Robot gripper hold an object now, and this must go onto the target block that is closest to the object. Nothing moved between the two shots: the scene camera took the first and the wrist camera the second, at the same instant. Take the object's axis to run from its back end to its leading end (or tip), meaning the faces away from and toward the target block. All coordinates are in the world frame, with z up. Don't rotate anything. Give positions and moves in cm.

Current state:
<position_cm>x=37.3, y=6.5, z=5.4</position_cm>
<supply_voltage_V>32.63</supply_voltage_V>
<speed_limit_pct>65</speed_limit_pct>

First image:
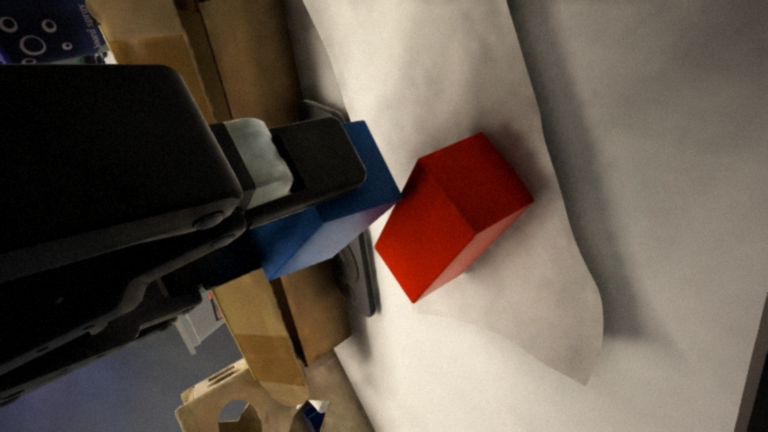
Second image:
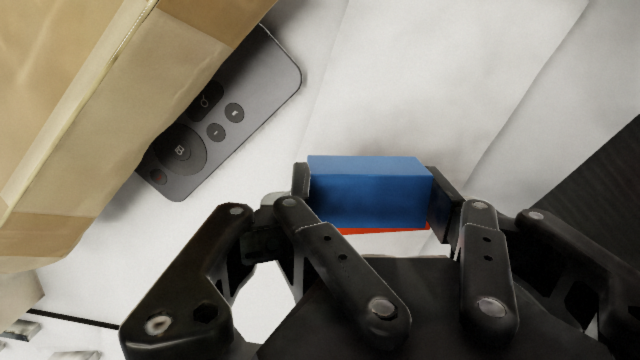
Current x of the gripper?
37.3
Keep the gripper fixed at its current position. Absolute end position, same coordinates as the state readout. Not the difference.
x=37.3, y=6.5, z=5.4
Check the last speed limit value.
65%
